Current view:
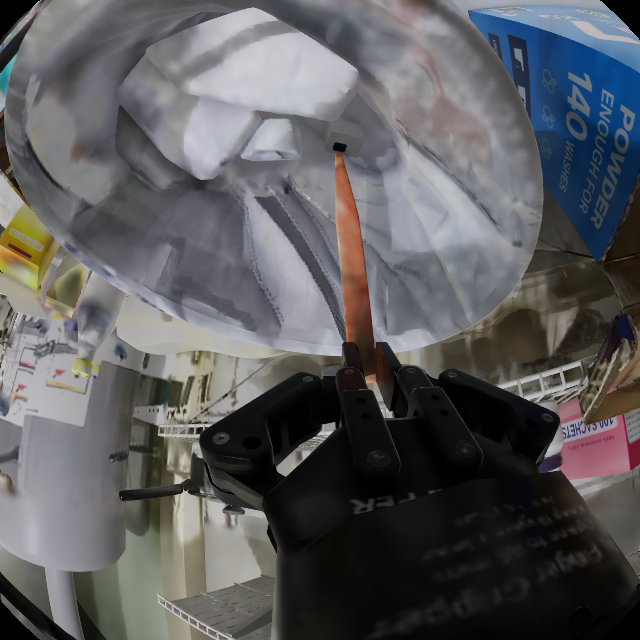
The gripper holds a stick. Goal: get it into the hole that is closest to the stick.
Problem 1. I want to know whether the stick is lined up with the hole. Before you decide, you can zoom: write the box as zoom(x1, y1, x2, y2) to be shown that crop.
zoom(280, 100, 380, 200)
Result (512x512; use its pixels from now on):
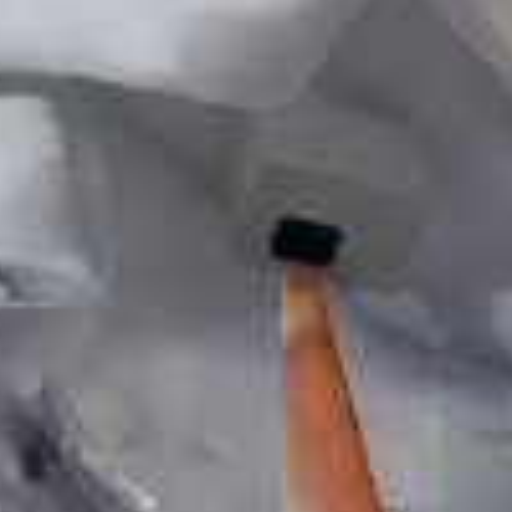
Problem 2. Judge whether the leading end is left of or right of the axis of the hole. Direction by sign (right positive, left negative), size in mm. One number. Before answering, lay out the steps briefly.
Leading end at (298, 278), hole at (305, 242)
Gap along the axis ≈ 15.0 mm
Pushed straight in, it lands at (293, 243)
Its miss has a component of 12.4 px left
Scale that way ≈ 5.22 px/mm
Offset = 12.4 / 5.22 = 2.4 mm
Answer: -2.4
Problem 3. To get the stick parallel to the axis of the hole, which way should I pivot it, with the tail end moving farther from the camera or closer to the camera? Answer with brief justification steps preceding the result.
Leading end at (298, 278)
50 mm back along its center line: (322, 454)
If it were straight, that would be at (318, 425)
The difference has a component of 30.6 px farther from the camera
At about 4.9 px/mm, that's 30.6 / 4.9 = 6.2 mm
Its tail end leans asin(6.2 / 50) = 7° that way, so its leading end points closer to the camera
Answer: Closer
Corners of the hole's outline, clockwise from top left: (281, 216), (341, 230), (328, 267), (269, 255)
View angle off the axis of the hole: 28°
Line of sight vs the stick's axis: 36°
